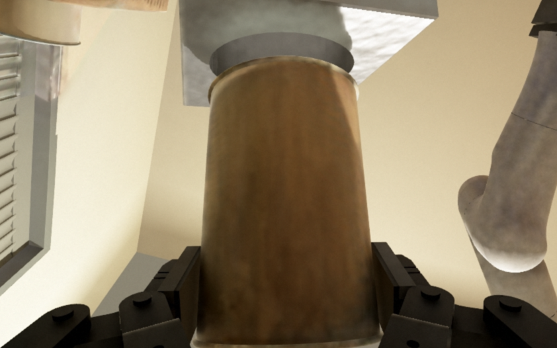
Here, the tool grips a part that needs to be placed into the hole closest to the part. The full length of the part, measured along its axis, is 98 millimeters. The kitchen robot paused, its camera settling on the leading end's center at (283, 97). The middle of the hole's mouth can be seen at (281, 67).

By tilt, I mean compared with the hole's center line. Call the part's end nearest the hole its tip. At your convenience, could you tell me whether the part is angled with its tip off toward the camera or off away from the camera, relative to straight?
Away
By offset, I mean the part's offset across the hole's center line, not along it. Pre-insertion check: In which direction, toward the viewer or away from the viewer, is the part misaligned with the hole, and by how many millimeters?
Toward the viewer, 5.2 mm
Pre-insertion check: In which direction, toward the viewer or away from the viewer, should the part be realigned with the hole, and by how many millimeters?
Away from the viewer, 5.2 mm
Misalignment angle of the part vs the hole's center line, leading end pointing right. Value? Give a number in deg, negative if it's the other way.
-1
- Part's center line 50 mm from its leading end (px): (287, 207)
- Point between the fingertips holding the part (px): (287, 268)
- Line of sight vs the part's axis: 61°
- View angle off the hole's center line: 66°
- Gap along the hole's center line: 16.6 mm
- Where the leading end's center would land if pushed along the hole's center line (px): (283, 62)
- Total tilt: 9°
